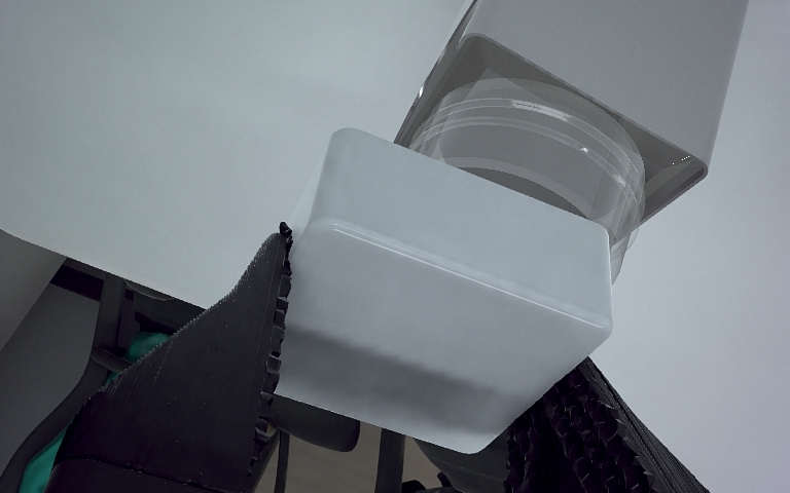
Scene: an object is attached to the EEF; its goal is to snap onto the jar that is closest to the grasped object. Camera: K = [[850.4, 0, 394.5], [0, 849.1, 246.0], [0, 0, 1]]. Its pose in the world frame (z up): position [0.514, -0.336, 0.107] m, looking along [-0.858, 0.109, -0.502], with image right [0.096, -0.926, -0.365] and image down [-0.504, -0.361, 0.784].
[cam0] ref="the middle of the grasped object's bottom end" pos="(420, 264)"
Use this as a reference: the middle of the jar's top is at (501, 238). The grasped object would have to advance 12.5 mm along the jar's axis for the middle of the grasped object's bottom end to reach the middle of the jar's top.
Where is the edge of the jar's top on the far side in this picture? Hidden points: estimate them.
(476, 291)
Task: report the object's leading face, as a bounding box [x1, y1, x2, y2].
[254, 119, 617, 370]
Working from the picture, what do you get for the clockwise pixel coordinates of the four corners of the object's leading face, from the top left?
(337, 119), (617, 230), (481, 370), (254, 293)
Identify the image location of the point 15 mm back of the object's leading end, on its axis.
(413, 320)
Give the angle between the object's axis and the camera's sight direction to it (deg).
50.0
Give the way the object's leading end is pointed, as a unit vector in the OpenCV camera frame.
[0.12, -0.75, 0.66]
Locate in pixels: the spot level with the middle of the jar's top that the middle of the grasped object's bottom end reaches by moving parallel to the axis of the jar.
(440, 220)
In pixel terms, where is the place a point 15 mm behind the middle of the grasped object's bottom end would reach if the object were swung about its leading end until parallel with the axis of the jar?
(395, 321)
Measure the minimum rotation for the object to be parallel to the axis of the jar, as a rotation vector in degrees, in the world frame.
[-13, -10, 0]
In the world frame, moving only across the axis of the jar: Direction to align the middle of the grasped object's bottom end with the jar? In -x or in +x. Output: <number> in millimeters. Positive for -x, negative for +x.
-2
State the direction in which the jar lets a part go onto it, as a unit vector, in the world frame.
[0.00, 0.00, -1.00]
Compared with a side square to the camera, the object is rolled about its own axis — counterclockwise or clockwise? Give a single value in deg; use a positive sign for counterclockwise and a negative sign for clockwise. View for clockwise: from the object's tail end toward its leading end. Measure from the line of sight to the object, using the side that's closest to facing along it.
-18.7
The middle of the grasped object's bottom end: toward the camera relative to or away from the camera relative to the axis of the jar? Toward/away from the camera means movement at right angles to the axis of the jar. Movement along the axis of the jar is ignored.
Away
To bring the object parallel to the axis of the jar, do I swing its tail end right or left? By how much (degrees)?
12.7° left
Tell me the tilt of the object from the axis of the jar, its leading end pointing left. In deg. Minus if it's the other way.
12.7
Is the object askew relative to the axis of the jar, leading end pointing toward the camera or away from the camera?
Away
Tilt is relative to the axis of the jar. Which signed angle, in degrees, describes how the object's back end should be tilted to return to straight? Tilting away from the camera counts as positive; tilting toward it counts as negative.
+10.8°
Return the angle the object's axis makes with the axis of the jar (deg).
16.6
